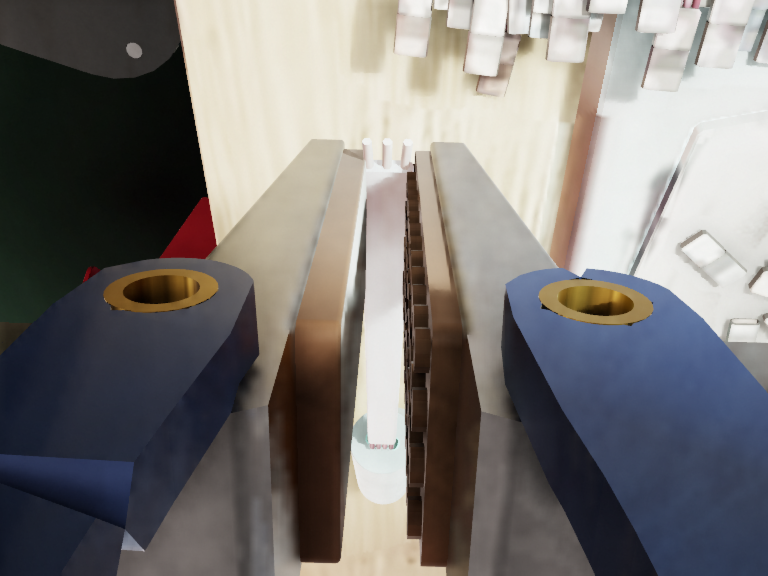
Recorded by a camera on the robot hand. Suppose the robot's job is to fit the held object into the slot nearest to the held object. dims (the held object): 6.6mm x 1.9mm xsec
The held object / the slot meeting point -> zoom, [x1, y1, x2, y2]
[330, 390, 430, 490]
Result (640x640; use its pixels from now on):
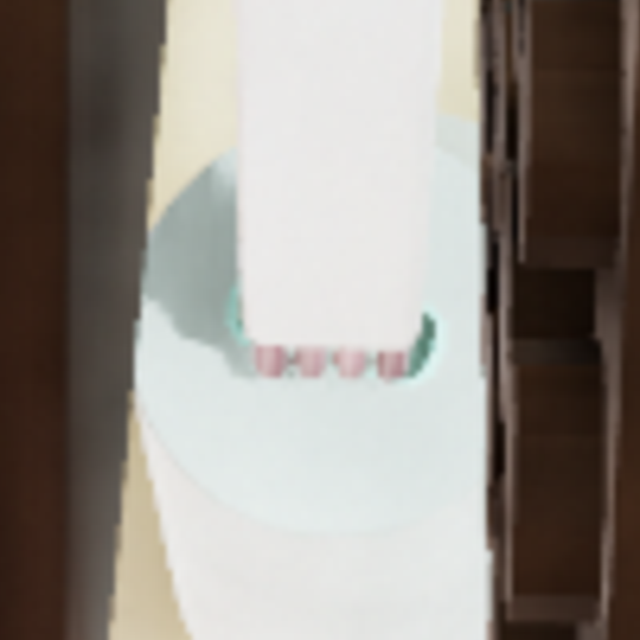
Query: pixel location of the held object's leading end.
(331, 364)
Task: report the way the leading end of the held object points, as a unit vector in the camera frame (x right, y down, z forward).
[-0.01, 0.50, 0.87]
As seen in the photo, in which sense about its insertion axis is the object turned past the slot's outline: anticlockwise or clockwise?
anticlockwise
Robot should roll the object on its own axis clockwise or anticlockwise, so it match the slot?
clockwise
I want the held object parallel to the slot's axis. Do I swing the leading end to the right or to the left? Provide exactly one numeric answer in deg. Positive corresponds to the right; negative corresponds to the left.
1
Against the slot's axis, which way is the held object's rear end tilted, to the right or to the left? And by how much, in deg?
1 deg right
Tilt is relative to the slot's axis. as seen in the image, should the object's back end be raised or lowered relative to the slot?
it should be lowered.
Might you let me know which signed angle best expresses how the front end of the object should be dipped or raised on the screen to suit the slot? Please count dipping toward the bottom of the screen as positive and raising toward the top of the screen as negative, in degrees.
-7°
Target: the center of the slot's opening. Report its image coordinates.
(336, 323)
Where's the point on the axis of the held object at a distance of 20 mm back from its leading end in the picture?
(334, 175)
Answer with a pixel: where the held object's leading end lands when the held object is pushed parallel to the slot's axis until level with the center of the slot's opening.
(331, 379)
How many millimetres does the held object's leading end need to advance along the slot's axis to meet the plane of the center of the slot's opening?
Hard to tell when looking along the axis: about 0 to 9 mm. A look from the side would settle it.
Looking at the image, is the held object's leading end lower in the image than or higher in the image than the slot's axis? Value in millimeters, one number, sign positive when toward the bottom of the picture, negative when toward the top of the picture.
2.1
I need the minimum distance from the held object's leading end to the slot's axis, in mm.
2.1
